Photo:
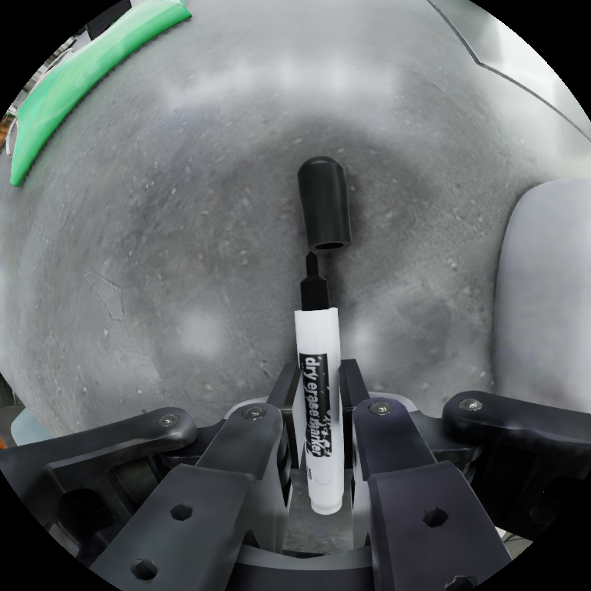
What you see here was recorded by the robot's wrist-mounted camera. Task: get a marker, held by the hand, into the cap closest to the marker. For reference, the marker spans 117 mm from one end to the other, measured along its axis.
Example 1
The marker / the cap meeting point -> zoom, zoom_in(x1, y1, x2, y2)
zoom_in(240, 220, 370, 350)
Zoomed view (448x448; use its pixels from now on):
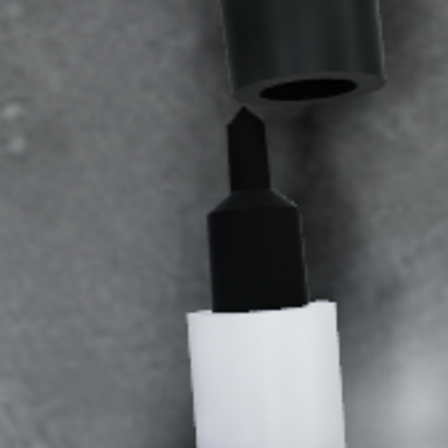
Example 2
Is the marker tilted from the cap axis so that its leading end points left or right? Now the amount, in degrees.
0°
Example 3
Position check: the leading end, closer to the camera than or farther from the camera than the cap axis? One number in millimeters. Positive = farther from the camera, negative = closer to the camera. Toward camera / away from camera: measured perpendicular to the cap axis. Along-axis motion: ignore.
-1.8
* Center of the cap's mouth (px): (308, 90)
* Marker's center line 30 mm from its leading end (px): (267, 395)
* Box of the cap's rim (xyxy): [258, 78, 358, 100]
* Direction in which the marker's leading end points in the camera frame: [-0.08, -1.00, 0.01]
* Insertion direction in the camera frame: [-0.08, -1.00, 0.01]
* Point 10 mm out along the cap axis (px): (317, 183)
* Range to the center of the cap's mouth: 8.7 cm
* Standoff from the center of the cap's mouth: 1.4 mm
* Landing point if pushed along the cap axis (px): (242, 92)
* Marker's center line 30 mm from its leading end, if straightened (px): (267, 395)
